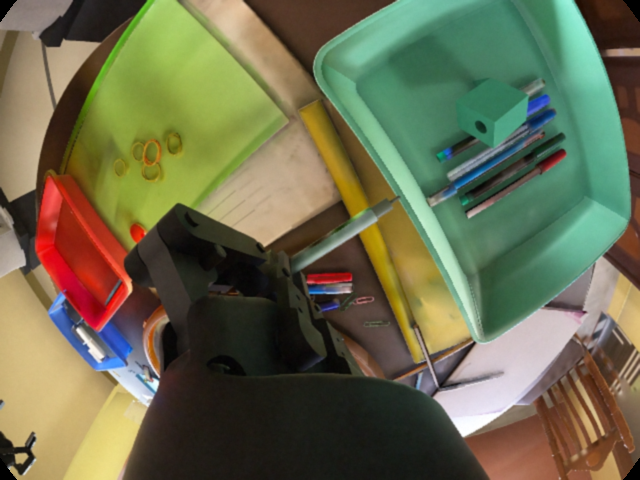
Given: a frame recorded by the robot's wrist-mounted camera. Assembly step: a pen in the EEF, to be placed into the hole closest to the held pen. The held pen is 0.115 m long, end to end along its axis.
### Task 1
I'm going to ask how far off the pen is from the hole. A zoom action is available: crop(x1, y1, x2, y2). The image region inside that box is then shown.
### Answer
crop(300, 90, 500, 290)
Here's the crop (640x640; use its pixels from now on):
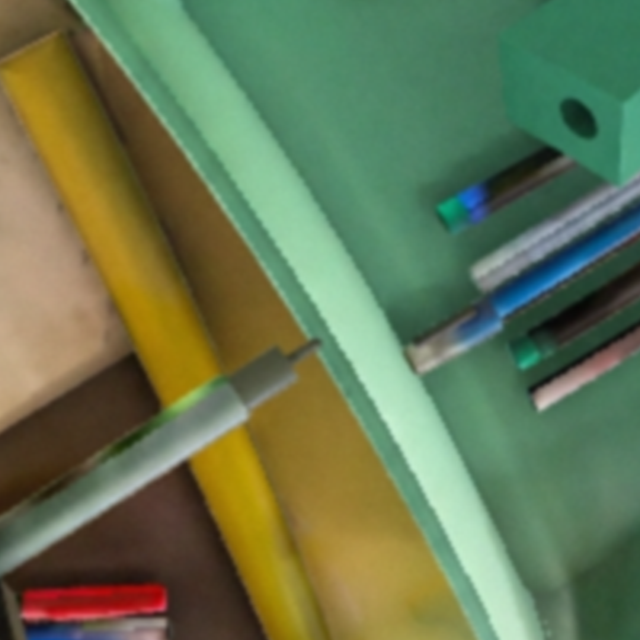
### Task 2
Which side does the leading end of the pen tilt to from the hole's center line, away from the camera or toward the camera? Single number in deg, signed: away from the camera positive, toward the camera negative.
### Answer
-9
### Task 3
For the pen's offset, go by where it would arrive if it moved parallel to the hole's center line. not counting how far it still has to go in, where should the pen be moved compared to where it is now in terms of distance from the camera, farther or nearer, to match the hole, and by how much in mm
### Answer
farther, 3.4 mm
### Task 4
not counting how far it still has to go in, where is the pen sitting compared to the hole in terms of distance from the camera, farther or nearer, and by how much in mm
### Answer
nearer, 3.4 mm
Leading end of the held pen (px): (321, 339)
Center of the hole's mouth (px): (578, 118)
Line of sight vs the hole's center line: 52°
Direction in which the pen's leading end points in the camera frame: [0.82, -0.53, -0.23]
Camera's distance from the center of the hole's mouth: 19.6 cm
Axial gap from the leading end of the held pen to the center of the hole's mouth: 79.3 mm
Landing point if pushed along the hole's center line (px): (595, 124)
